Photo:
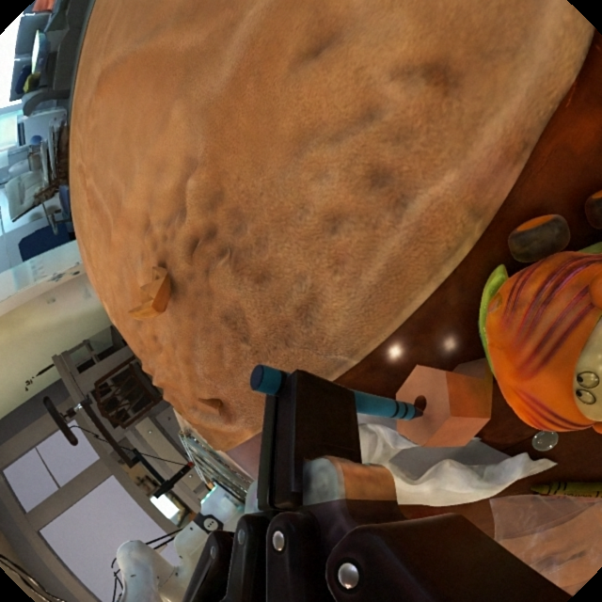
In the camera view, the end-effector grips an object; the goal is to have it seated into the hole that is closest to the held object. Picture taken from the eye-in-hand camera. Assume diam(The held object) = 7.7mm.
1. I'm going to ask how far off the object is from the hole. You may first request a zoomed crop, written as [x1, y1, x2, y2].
[360, 360, 460, 460]
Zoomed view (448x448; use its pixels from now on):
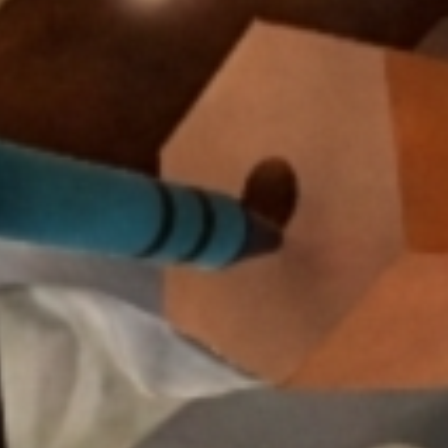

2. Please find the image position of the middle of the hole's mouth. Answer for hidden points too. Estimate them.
(269, 196)

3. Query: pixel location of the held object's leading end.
(275, 240)

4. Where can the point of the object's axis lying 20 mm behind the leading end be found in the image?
(168, 222)

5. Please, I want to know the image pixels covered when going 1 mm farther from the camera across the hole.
6.2

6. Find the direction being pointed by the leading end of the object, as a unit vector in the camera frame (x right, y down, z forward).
[0.80, 0.37, 0.47]

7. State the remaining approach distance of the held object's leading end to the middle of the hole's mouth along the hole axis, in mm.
2.2 mm

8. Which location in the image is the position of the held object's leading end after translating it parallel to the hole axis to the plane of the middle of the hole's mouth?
(289, 241)

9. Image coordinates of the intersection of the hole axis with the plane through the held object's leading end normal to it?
(255, 195)

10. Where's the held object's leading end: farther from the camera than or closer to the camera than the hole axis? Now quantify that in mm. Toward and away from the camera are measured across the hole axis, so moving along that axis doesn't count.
4.3 mm closer

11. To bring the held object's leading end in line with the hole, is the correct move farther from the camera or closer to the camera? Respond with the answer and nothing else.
Farther

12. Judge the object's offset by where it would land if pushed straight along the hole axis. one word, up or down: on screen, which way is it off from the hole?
down

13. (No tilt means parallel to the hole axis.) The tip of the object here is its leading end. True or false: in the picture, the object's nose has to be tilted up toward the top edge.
True

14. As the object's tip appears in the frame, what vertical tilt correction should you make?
Tip tilted up

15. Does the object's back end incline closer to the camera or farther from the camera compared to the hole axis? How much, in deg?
15° closer

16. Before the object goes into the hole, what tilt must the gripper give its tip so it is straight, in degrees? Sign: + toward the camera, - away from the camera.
+15°

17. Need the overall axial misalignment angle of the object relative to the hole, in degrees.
15
